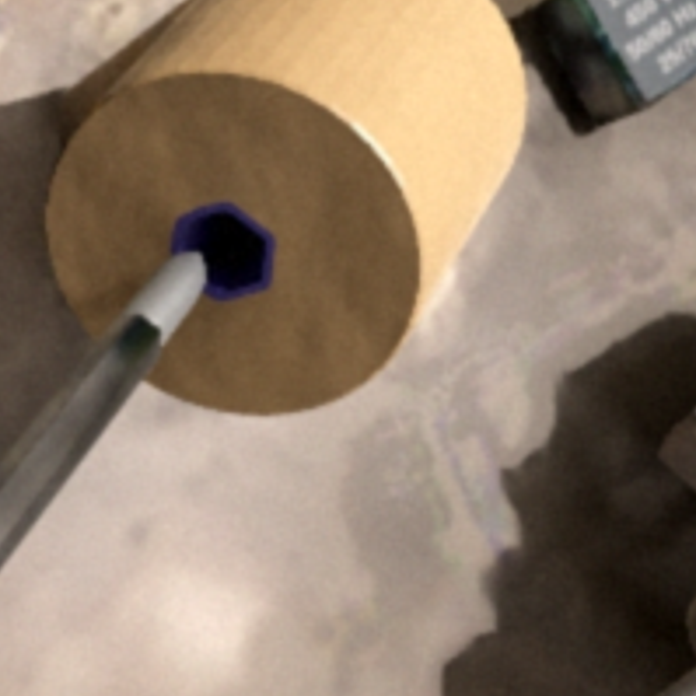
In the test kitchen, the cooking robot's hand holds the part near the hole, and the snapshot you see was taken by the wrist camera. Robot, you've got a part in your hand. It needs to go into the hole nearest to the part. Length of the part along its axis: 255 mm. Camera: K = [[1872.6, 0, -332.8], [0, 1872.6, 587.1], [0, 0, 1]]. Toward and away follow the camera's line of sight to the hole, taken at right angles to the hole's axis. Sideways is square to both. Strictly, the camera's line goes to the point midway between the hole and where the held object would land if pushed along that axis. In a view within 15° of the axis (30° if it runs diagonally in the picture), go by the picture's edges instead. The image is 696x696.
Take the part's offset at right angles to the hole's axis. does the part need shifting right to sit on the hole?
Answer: yes

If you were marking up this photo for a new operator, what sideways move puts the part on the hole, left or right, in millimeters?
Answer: Right, 2.2 mm

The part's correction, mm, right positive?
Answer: 2.2 mm

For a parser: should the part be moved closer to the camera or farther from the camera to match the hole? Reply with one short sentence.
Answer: It should be moved closer to the camera.

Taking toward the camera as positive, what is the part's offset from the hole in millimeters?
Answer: -2.6 mm

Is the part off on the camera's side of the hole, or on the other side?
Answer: the other side
